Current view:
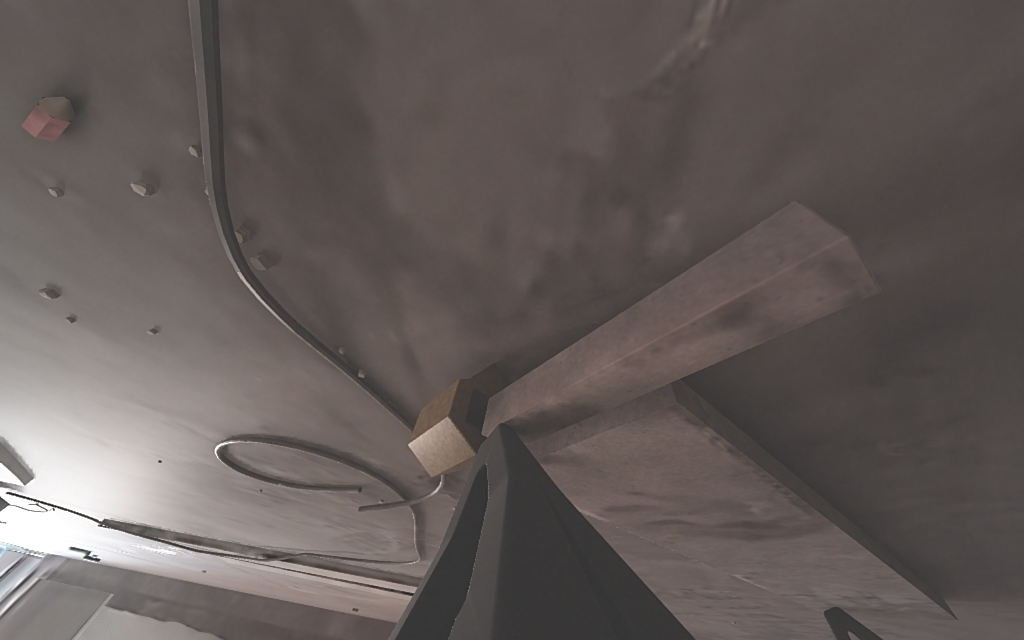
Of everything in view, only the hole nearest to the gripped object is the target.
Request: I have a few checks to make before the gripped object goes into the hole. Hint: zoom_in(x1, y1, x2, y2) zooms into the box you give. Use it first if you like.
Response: zoom_in(430, 360, 650, 580)
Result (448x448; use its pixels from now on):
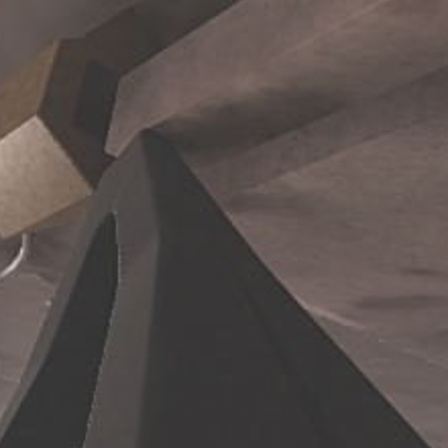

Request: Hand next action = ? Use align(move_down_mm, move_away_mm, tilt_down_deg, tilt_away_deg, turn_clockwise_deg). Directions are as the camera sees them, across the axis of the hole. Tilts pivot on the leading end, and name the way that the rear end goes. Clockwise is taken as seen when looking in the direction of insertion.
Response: align(-7.3, 4.0, -1, 2, 0)

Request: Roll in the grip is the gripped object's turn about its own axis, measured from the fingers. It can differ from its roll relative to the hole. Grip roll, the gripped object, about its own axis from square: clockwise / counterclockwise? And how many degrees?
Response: Counterclockwise, 1.1°

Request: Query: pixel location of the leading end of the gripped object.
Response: [145, 129]

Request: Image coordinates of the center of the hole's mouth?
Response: [112, 106]

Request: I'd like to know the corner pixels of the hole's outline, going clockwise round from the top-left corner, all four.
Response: [88, 57], [148, 90], [138, 158], [70, 125]

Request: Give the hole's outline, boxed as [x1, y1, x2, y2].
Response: [70, 57, 148, 158]

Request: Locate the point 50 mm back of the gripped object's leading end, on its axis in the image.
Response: [347, 21]

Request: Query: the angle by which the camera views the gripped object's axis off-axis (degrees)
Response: 41.4°

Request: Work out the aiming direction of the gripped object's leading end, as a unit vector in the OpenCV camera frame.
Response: [-0.61, 0.52, 0.59]

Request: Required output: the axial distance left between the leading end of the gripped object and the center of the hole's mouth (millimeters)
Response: 9.8 mm

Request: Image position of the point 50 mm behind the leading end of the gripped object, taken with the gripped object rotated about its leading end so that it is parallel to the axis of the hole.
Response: [348, 15]

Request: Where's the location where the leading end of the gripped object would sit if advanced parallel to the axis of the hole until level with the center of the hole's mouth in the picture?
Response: [116, 146]
